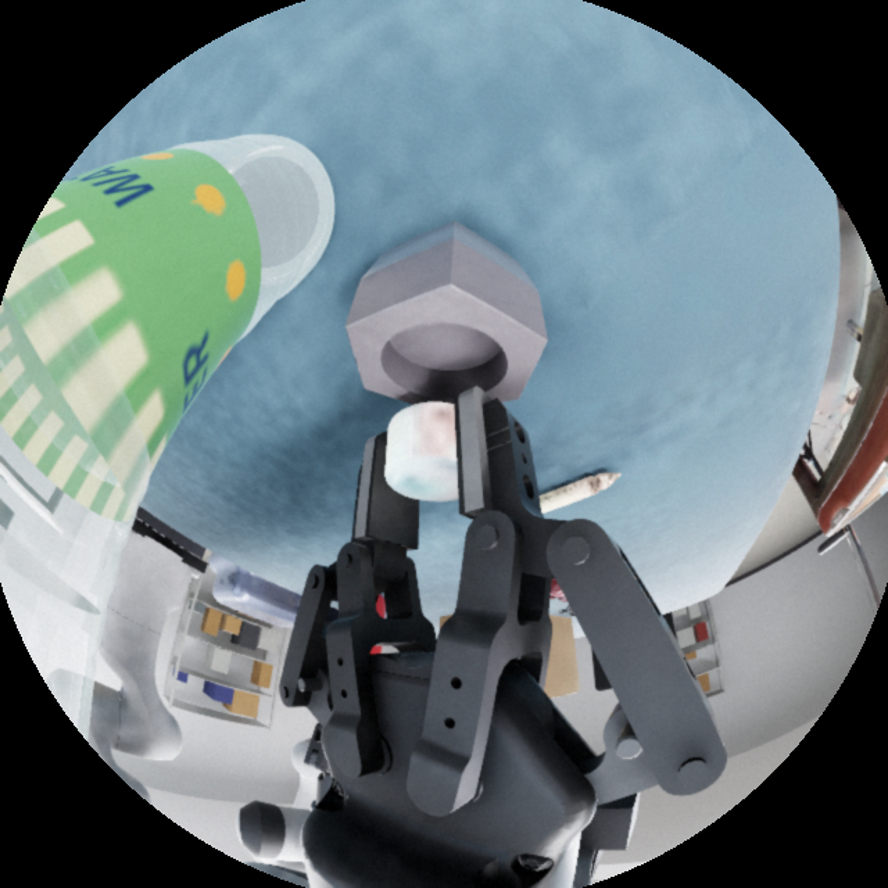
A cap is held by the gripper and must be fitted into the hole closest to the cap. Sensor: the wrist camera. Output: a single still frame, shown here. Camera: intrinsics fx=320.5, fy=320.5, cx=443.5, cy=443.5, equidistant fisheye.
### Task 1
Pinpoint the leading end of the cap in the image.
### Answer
(436, 430)
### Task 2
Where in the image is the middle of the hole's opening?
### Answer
(444, 366)
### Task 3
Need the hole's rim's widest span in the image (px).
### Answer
127 px
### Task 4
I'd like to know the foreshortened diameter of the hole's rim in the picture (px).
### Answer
76 px
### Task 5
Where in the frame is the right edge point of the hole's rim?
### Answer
(507, 371)
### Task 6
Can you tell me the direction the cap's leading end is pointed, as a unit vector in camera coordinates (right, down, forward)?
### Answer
[0.01, -0.84, 0.54]
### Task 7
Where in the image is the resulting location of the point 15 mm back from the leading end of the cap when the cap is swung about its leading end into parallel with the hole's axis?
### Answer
(433, 473)
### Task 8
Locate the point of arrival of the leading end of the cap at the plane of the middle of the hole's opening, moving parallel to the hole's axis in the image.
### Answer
(437, 407)
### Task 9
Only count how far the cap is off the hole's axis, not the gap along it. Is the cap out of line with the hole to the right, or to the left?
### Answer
left
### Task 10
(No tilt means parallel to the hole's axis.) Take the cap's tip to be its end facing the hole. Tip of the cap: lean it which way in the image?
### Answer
Right
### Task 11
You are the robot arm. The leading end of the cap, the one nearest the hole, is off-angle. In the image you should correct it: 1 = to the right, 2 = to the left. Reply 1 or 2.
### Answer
1
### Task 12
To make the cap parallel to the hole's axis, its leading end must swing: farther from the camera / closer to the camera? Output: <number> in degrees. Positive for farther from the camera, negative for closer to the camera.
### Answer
-10.3
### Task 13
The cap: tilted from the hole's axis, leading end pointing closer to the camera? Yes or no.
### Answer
no
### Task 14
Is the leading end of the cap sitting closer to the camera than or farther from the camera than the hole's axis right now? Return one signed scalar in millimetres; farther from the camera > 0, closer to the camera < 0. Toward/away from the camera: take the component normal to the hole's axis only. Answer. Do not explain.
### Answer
23.9
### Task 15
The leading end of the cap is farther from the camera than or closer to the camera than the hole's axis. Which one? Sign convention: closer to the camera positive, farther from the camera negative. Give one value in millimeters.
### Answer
-23.9
